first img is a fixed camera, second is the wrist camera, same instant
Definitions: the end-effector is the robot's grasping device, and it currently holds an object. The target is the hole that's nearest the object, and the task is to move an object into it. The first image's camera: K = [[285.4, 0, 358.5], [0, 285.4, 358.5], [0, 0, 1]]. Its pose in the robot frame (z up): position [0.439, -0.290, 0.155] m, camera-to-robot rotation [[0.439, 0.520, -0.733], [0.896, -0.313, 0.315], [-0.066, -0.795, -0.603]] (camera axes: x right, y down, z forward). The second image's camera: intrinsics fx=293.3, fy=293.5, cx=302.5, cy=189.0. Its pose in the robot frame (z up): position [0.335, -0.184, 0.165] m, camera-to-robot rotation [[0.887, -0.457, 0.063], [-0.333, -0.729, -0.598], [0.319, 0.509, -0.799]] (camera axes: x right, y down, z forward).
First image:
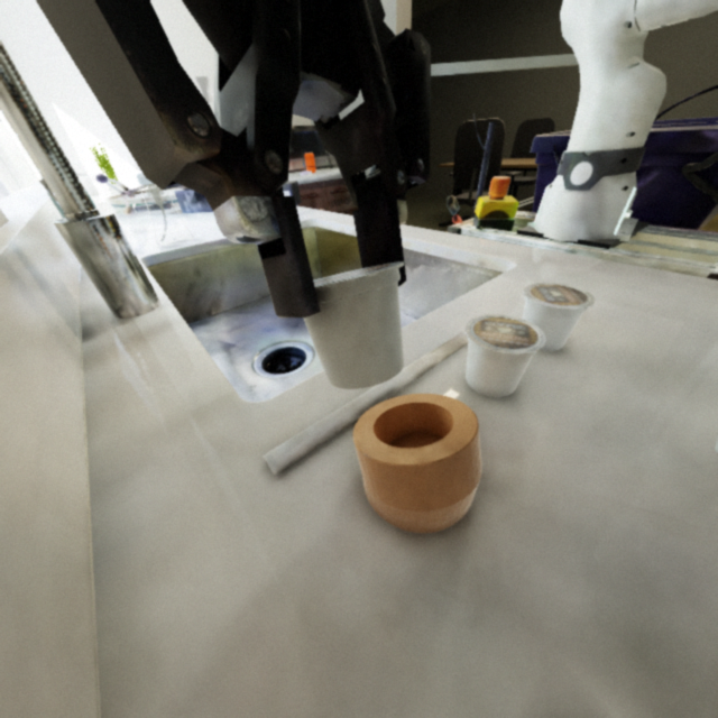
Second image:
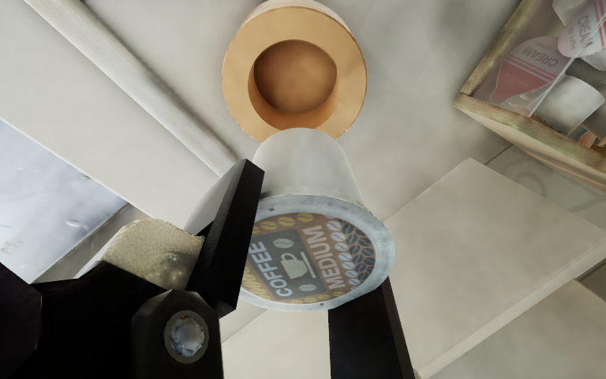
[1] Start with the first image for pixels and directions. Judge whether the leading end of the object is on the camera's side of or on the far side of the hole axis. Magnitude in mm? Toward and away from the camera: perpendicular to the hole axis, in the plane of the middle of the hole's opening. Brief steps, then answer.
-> The first image: leading end at (365, 371), hole at (412, 422)
The second image: leading end at (300, 168), hole at (294, 90)
Let g be the gap along the axis, d the offset away from the first image's camera, and s the offset to the right in the first image
s ≈ -17.6 mm
In the first image it looks 26.1 mm out along the axis: 0.84 g + 0.54 d + 0.04 s = 26.1
In the second image it looks 3.5 mm across the axis (right is positive): -1.0 d + 0.02 s = 3.5
Solving: g = 34.4 mm, d = -3.9 mm
So: Camera's side, 3.9 mm

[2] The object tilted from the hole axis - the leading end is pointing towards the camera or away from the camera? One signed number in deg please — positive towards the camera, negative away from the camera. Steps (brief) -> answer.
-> If it were straight, the object would be seen about 68° from end-on
It's seen about 68° from end-on
Its rear end leans 68 - 68 = 0°
So: 0

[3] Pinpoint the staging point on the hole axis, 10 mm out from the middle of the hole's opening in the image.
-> (409, 405)

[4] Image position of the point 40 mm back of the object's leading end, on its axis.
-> (346, 287)

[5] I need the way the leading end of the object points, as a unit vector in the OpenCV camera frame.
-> [0.22, 0.92, 0.34]

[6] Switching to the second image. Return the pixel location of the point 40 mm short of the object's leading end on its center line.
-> (301, 251)

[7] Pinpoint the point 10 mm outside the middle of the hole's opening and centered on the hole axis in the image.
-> (294, 99)

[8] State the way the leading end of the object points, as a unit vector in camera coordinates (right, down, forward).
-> [-0.02, -0.64, 0.77]

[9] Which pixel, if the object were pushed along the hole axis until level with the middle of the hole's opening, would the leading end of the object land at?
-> (300, 127)

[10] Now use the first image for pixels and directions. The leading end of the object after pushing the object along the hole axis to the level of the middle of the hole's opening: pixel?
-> (379, 432)

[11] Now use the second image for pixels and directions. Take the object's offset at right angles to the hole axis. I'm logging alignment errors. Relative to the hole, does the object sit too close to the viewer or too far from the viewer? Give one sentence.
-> It sits too far from the viewer.

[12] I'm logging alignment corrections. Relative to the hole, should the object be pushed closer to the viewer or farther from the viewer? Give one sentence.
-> It should be pushed closer to the viewer.

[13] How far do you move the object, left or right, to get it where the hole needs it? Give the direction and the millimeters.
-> 3.0 mm left

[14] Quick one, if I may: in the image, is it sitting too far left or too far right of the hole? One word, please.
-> right
